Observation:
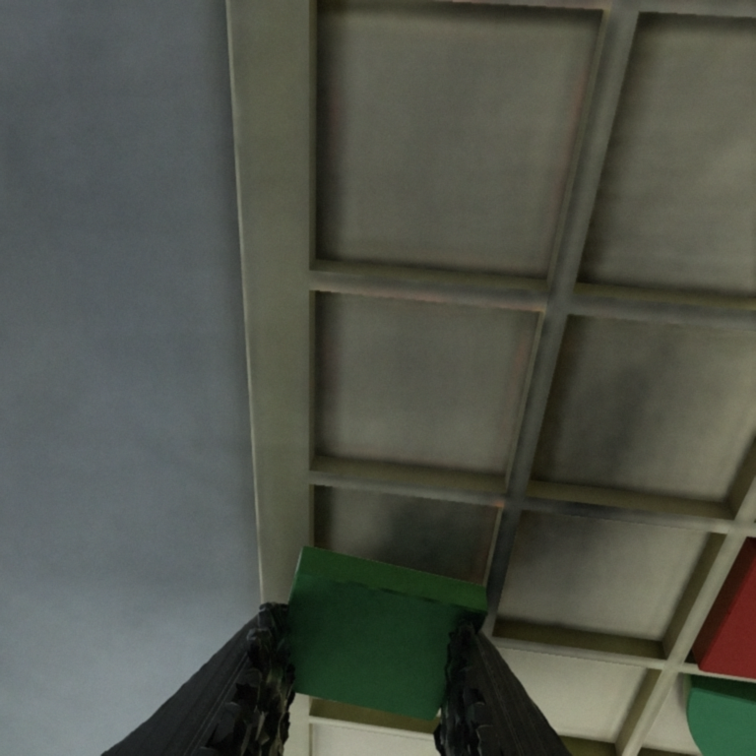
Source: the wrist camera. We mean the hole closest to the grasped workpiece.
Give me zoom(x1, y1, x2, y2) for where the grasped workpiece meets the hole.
zoom(160, 336, 580, 756)
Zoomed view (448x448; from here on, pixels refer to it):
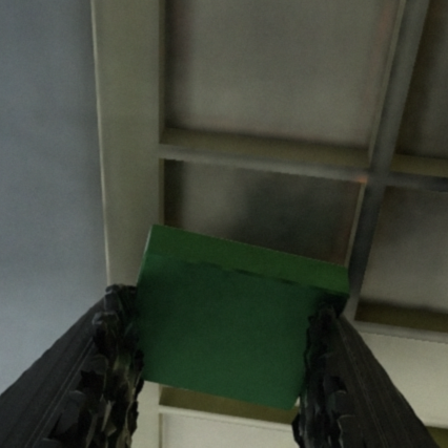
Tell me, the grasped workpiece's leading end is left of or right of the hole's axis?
Left
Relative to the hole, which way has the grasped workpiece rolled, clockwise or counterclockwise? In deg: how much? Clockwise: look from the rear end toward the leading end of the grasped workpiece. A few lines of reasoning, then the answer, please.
Across its leading end, its midline runs from (135, 287) to (318, 327)
Matched to the hole, that would run from (133, 299) to (322, 316)
So it's rolled about 11° clockwise
Answer: Clockwise, 11°
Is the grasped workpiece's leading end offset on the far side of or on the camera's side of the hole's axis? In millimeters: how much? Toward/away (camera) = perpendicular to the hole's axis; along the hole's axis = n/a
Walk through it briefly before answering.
Leading end at (227, 307), hole at (253, 243)
Gap along the axis ≈ 7.0 mm
Pushed straight in, it lands at (234, 267)
Its miss has a component of 26.9 px away from the camera
Scale that way ≈ 4.81 px/mm
Offset = 26.9 / 4.81 = 5.6 mm
Answer: Far side, 5.6 mm
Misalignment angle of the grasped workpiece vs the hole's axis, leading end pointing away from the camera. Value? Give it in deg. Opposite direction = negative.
1
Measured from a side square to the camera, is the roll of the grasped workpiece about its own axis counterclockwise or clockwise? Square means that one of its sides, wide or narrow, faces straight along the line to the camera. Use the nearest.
Clockwise
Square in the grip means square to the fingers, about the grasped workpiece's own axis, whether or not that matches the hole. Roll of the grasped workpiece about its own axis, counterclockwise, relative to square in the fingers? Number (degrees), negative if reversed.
-11
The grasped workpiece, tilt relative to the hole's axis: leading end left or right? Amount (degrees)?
Left, 3°
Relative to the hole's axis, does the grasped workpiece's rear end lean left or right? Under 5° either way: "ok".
ok
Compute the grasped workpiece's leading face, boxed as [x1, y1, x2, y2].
[120, 221, 349, 381]
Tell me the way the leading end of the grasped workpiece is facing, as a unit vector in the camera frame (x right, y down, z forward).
[0.07, -0.51, 0.86]
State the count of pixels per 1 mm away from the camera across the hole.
5.0
